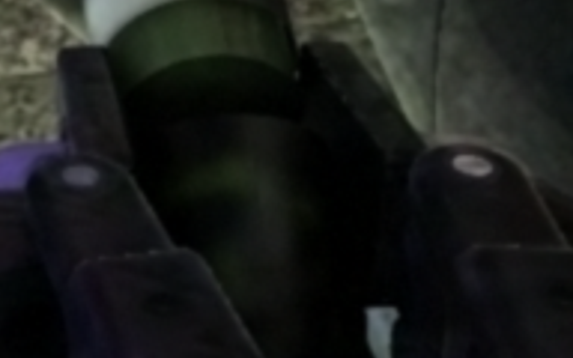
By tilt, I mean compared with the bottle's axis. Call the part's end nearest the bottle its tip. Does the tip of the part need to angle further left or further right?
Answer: Further left
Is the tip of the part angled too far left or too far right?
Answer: Too far right
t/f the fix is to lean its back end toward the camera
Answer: true
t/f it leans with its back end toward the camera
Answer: false
